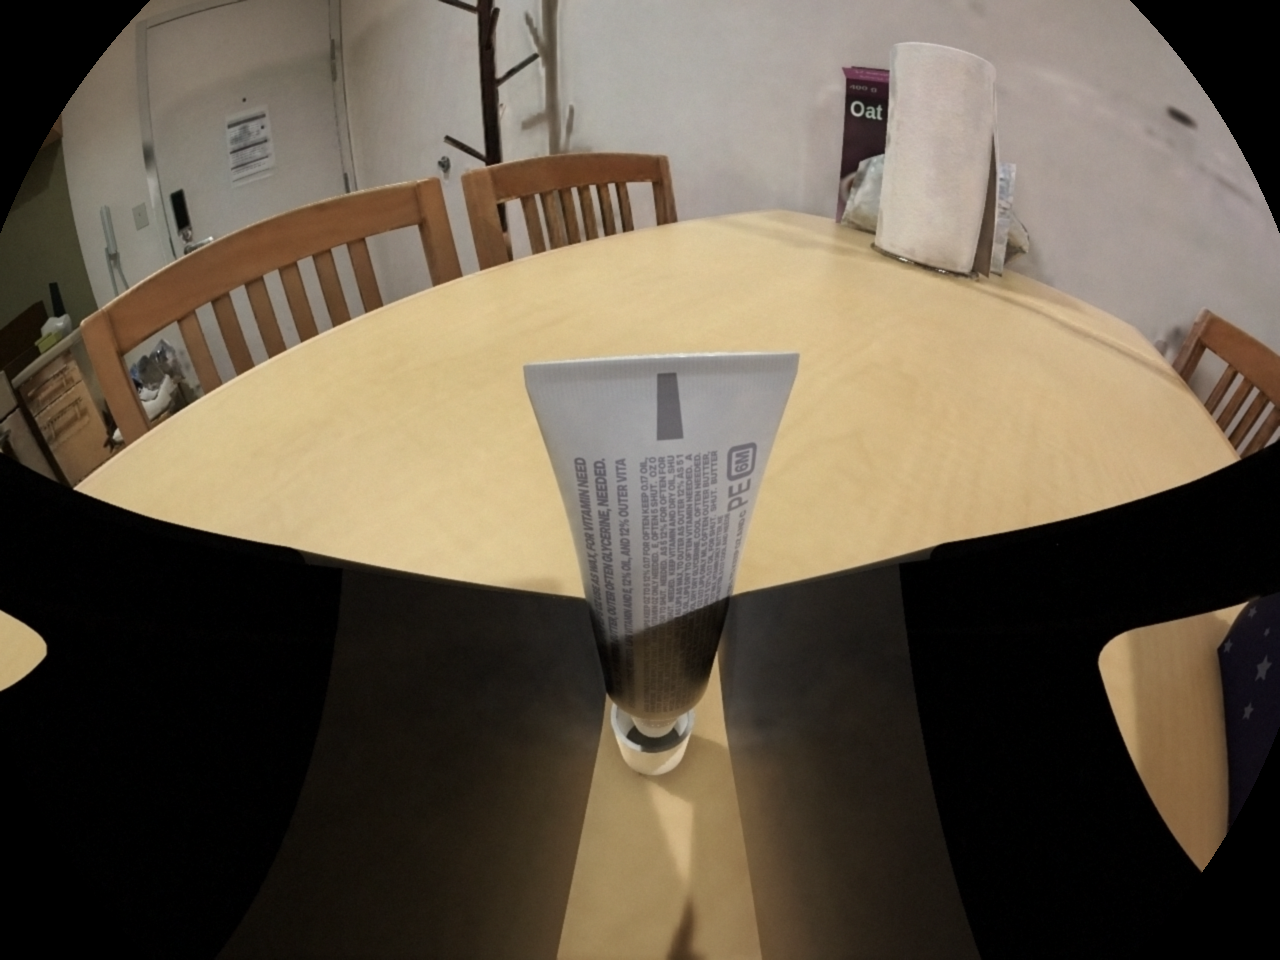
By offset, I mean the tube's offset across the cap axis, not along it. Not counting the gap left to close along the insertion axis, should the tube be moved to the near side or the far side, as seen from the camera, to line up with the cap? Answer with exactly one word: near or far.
far
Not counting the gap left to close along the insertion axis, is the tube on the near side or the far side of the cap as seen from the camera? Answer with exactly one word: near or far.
near
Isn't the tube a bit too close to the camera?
Yes
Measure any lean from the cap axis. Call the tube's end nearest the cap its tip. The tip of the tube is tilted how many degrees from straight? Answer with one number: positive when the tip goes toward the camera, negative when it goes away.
+5.3°
